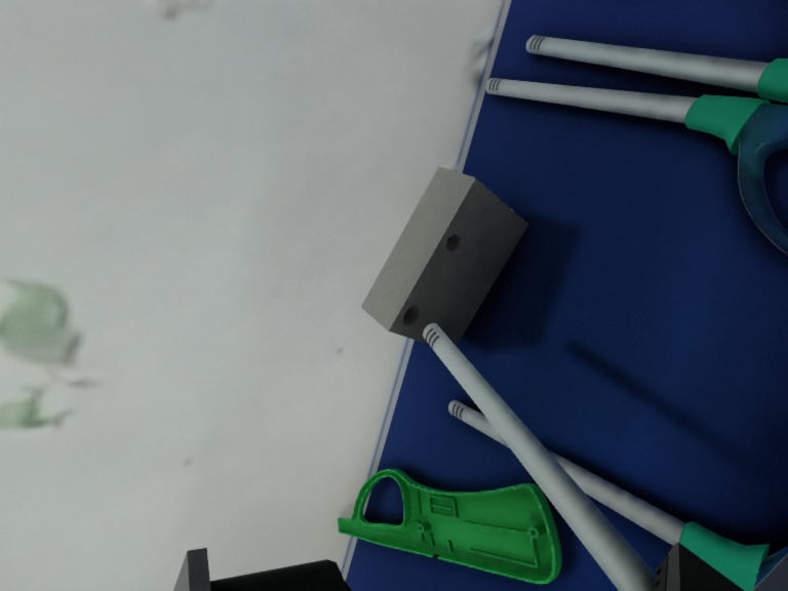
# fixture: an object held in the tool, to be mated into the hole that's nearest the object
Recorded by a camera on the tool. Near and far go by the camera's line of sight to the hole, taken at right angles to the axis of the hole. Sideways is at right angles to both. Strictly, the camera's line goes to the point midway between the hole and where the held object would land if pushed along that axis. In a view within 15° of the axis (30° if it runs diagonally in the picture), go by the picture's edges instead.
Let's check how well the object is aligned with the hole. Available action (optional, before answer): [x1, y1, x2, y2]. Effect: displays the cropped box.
[350, 280, 500, 430]
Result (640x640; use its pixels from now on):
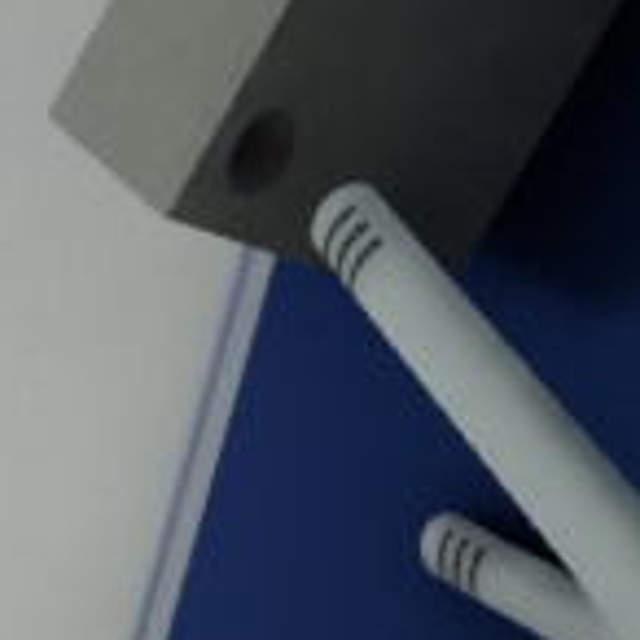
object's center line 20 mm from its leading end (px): [448, 332]
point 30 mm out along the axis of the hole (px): [451, 299]
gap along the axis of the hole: 17.9 mm
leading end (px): [340, 212]
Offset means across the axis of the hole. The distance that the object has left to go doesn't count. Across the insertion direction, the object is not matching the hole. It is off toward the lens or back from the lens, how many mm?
Toward the lens, 5.5 mm.
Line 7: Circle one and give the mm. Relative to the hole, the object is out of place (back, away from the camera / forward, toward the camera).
Forward, toward the camera, 5.5 mm
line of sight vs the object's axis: 43°
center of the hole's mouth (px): [262, 152]
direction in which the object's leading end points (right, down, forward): [-0.39, -0.45, 0.80]
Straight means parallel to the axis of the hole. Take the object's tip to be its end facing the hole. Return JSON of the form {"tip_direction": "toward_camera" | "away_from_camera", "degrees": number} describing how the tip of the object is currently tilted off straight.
{"tip_direction": "away_from_camera", "degrees": 7}
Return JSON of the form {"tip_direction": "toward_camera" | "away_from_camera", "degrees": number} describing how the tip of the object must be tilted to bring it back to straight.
{"tip_direction": "toward_camera", "degrees": 7}
